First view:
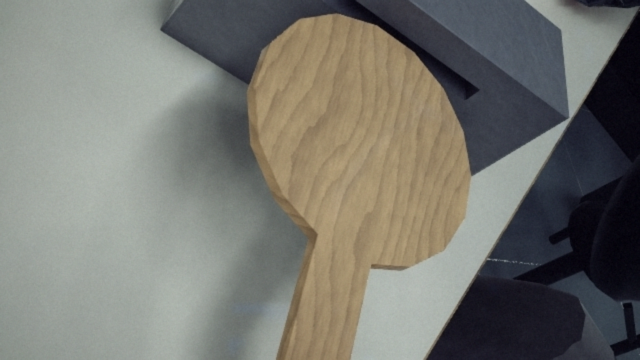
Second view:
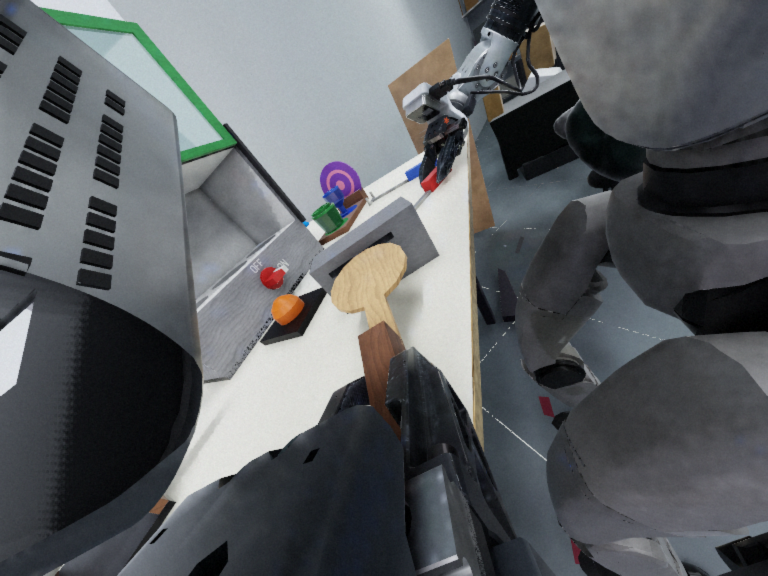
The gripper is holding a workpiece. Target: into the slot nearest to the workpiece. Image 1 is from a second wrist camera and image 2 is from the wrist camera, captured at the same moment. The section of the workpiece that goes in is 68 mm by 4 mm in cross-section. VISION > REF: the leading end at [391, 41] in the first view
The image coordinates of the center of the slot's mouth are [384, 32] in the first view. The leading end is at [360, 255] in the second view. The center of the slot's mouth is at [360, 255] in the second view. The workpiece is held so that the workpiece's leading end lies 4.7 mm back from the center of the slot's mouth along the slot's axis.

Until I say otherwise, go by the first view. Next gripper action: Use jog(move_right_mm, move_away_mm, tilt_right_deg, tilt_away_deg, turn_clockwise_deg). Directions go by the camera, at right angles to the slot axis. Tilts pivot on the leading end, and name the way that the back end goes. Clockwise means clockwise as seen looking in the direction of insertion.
jog(-2.2, 1.2, 5, -6, 1)
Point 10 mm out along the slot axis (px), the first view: [381, 56]
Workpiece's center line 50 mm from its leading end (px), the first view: [355, 189]
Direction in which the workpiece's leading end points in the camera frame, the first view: [0.22, -0.82, 0.53]
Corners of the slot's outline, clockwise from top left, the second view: [328, 273], [390, 231], [394, 237], [332, 278]
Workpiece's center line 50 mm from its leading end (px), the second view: [370, 287]
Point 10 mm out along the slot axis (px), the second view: [361, 259]
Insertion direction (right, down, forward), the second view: [-0.17, -0.49, 0.86]
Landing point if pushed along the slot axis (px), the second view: [360, 253]
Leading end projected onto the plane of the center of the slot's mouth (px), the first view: [392, 30]

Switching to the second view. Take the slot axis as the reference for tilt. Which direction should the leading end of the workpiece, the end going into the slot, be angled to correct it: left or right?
right

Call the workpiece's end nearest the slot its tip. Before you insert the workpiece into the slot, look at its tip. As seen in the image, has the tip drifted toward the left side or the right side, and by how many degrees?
The left side, 2.2 degrees
